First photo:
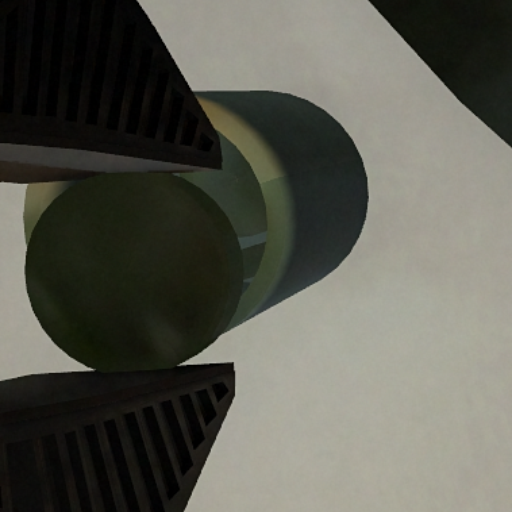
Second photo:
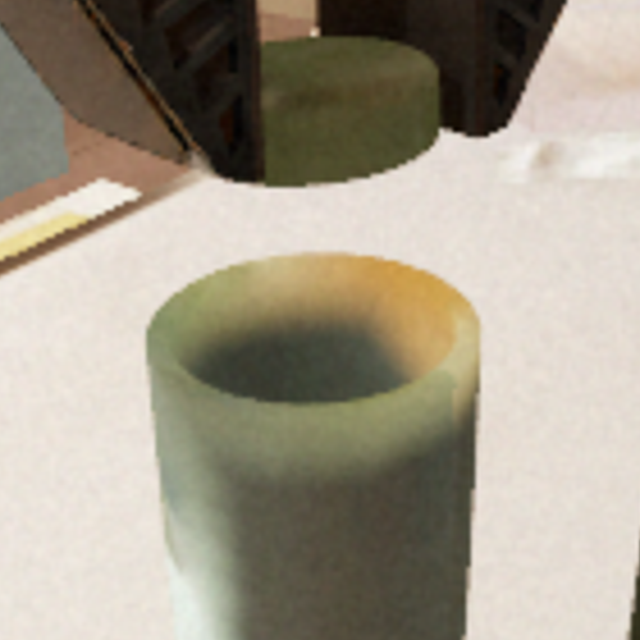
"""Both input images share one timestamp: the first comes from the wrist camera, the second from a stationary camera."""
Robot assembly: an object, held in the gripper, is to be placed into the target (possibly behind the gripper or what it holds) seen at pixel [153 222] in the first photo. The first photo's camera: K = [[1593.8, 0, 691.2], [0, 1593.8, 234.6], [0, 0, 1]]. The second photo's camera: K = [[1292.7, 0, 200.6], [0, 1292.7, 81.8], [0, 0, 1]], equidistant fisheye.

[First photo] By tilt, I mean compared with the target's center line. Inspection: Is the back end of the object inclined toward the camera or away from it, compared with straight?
The back end is inclined 2° away from the camera.
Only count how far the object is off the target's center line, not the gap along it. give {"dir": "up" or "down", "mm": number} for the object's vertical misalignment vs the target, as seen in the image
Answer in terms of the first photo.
{"dir": "down", "mm": 6}
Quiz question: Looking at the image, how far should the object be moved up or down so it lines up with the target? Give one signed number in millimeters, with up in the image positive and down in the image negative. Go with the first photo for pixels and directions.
+6 mm
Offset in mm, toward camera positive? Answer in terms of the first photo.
6 mm
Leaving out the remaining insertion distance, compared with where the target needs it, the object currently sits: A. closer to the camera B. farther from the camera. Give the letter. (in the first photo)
A
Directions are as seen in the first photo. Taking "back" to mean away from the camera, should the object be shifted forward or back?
back
